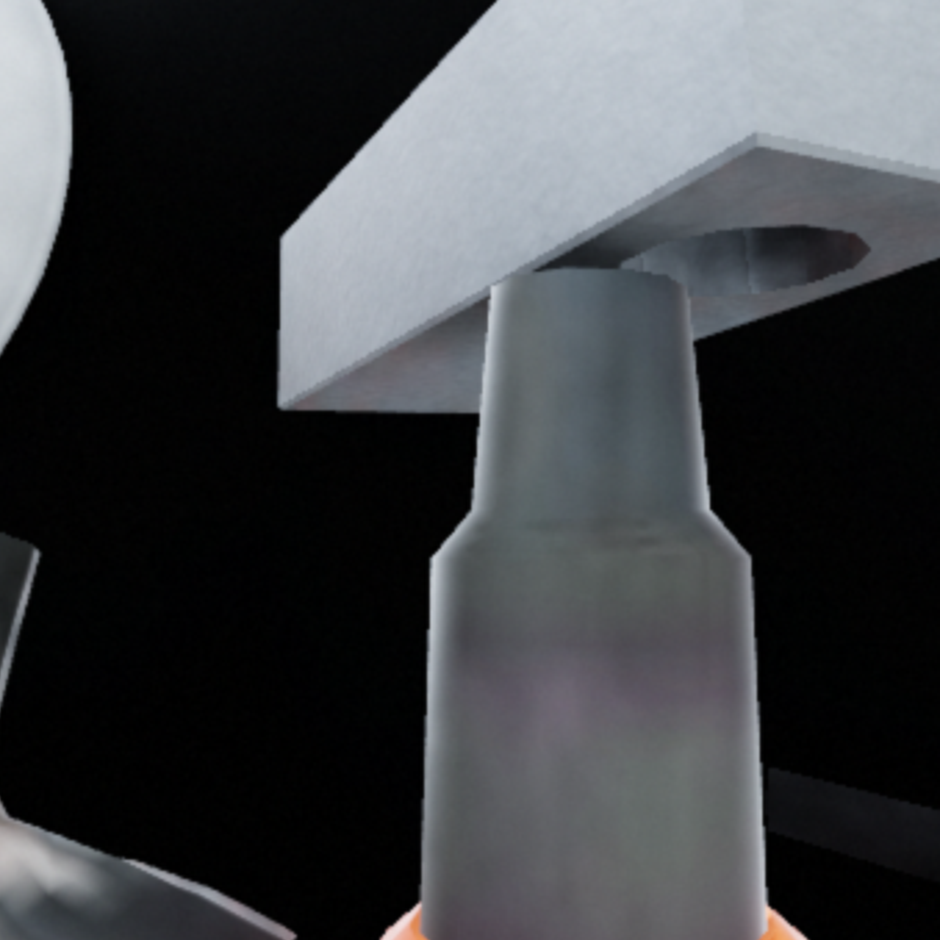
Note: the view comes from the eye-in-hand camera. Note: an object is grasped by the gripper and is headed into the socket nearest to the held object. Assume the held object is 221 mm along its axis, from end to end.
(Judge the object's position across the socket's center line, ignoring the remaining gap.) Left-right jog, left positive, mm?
-11.1 mm
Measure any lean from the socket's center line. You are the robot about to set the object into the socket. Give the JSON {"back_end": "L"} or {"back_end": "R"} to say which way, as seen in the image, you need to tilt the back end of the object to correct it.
{"back_end": "R"}
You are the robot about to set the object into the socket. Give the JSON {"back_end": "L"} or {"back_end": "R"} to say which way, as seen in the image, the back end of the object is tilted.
{"back_end": "L"}
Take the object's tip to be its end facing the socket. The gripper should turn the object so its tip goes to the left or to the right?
So the tip goes to the left.
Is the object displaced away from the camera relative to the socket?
No
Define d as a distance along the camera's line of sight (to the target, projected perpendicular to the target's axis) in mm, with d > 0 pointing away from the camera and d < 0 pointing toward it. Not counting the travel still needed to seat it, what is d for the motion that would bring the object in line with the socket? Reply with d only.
4.9
